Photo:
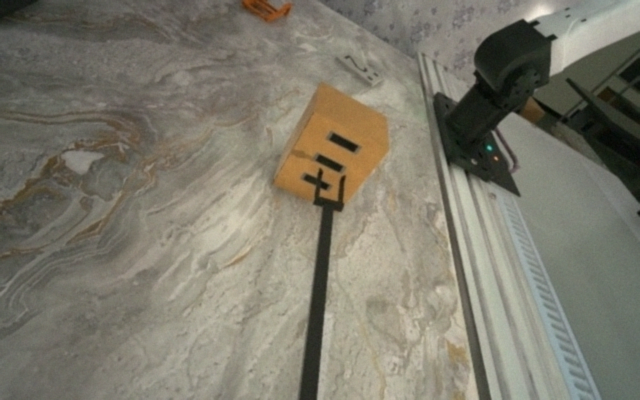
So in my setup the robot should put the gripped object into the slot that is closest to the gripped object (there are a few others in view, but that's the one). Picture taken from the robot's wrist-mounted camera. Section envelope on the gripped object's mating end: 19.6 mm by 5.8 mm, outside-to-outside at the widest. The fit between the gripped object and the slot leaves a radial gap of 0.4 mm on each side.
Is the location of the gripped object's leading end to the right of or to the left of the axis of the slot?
Right
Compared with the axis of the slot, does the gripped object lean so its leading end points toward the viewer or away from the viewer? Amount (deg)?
Away, 2 deg
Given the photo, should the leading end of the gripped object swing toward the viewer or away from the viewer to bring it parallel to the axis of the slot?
Toward
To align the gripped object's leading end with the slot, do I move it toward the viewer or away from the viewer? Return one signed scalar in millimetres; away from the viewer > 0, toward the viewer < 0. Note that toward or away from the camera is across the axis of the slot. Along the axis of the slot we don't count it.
-0.9
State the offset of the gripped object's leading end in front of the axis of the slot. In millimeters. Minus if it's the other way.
-0.9
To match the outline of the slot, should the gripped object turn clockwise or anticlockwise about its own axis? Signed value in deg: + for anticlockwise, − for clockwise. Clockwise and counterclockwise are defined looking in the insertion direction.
-11
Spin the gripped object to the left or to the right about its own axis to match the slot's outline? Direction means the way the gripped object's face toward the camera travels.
Right
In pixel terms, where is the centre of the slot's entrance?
[329, 163]
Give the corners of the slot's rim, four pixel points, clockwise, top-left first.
[319, 154], [343, 166], [339, 172], [315, 160]
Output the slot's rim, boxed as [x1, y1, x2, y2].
[315, 154, 343, 172]
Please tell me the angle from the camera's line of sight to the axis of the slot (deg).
36 deg
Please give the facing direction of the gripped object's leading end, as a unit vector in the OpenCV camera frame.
[0.09, -0.65, 0.76]
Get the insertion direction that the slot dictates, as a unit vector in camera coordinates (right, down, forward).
[0.10, -0.67, 0.74]
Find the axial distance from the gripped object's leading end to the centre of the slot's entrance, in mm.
11.1 mm
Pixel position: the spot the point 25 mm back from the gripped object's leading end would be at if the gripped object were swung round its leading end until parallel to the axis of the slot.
[328, 197]
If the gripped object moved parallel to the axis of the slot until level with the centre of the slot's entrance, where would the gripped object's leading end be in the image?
[332, 165]
